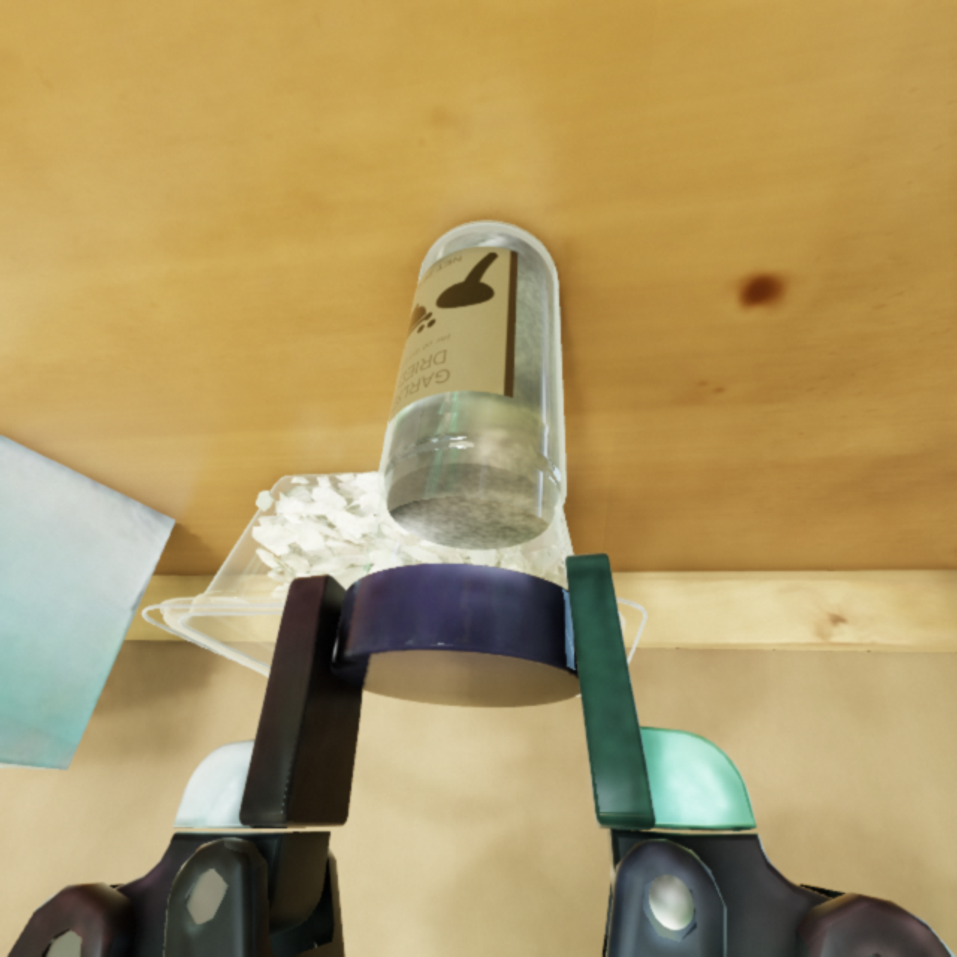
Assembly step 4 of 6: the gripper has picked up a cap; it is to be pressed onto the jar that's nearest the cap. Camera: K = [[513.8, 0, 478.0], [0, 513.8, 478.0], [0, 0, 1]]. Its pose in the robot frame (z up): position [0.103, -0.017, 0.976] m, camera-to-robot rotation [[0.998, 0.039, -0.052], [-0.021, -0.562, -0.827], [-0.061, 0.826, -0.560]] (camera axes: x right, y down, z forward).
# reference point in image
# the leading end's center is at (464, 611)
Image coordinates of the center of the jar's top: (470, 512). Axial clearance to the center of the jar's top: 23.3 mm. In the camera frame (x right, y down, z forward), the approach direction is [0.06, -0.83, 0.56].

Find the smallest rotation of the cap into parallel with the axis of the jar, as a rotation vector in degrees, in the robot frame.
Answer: [-1, 0, 0]

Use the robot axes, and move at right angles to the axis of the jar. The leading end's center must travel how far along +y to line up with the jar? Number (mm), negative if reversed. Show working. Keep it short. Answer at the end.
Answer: Move right ≈ -0.5 mm, along [1.00, -0.07, 0.00]
Move to the far side ≈ 3.0 mm, along [-0.07, -1.00, 0.00]
y: -0.5 × -0.07 + 3.0 × -1.0 = -3.0 mm
Final answer: -3.0

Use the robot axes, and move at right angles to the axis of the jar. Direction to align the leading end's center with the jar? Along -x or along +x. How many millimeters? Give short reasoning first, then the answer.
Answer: Move right ≈ -0.5 mm, along [1.00, -0.07, 0.00]
Move to the far side ≈ 3.0 mm, along [-0.07, -1.00, 0.00]
x: -0.5 × 1.0 + 3.0 × -0.07 = -0.7 mm
Final answer: -x, 0.7 mm

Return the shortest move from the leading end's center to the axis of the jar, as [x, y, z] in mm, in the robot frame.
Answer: [-0.7, -3.0, 0.0]

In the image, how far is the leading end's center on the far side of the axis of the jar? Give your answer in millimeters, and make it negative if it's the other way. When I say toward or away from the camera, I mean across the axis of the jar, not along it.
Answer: -3.0

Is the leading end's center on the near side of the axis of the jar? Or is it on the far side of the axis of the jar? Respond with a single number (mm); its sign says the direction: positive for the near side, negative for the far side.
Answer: 3.0

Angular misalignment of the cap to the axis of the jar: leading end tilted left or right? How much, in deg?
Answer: 0°
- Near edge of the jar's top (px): (473, 463)
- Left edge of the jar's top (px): (385, 505)
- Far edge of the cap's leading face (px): (461, 644)
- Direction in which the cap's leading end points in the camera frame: [0.05, -0.83, 0.55]
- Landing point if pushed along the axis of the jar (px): (472, 505)
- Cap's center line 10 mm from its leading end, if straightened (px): (459, 666)
